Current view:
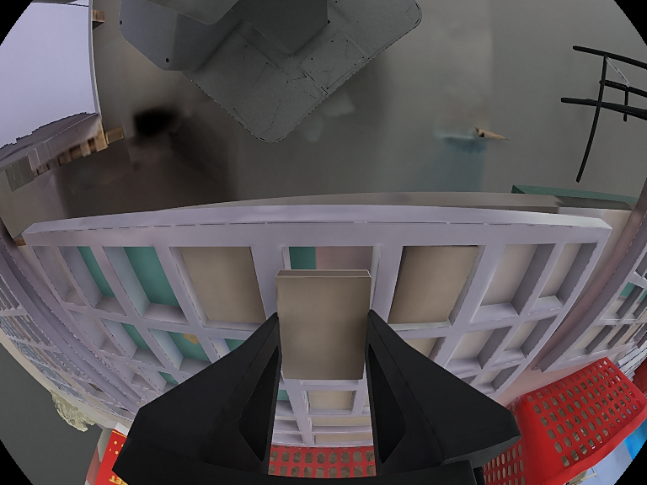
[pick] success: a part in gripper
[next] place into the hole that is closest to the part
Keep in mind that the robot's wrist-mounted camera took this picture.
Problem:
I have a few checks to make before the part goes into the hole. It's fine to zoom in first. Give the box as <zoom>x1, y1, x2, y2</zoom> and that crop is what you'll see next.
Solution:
<zoom>190, 150, 430, 390</zoom>
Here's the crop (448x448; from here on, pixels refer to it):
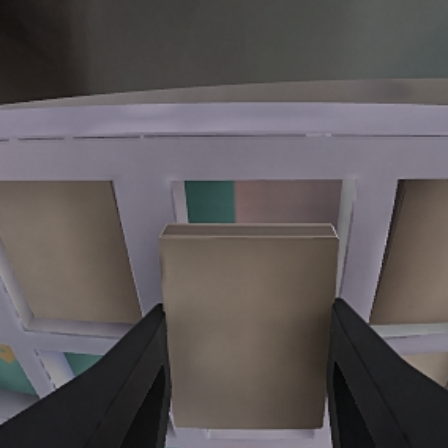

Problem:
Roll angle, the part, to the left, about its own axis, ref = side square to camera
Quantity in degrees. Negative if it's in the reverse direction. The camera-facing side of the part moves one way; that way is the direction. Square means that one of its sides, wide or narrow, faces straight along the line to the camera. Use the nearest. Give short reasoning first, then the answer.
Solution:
Across its leading end, its midline runs from [172, 322] to [325, 323]
Square to the camera, that would run from [172, 321] to [325, 325]
So it's rolled about 1° to the left
Final answer: 1

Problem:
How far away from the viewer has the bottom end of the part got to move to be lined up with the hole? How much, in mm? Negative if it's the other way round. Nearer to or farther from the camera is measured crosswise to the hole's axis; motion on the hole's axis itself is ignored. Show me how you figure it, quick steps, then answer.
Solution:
Leading end at [249, 324], hole at [263, 274]
Gap along the axis ≈ 10.7 mm
Pushed straight in, it lands at [249, 293]
Its miss has a component of 19.1 px away from the viewer
Scale that way ≈ 2.73 px/mm
Offset = 19.1 / 2.73 = 7.0 mm
Final answer: -7.0

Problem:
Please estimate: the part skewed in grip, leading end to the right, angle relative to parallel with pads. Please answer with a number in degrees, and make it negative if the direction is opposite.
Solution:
0

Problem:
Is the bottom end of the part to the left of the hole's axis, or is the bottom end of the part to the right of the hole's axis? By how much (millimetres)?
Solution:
left, 3.4 mm

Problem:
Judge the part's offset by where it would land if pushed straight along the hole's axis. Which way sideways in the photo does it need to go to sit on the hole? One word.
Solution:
right

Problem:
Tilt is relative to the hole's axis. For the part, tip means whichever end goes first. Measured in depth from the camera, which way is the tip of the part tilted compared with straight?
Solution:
Away from the camera

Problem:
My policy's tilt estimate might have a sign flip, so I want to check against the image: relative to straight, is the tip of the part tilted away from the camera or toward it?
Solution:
The tip is tilted away from the camera.

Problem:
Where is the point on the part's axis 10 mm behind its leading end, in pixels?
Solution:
[248, 346]

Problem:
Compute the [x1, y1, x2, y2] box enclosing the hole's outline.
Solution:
[170, 178, 356, 341]

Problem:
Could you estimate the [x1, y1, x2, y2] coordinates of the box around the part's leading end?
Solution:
[166, 222, 332, 405]

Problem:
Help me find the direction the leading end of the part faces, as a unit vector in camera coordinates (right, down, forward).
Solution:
[0.01, -0.21, 0.98]

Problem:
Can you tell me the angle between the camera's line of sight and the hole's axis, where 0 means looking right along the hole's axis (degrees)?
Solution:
44 degrees

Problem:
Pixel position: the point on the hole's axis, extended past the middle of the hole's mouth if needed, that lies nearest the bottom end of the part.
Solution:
[263, 305]

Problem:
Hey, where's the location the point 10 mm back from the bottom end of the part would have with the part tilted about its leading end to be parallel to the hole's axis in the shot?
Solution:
[248, 357]

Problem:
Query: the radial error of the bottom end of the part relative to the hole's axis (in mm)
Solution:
7.8 mm
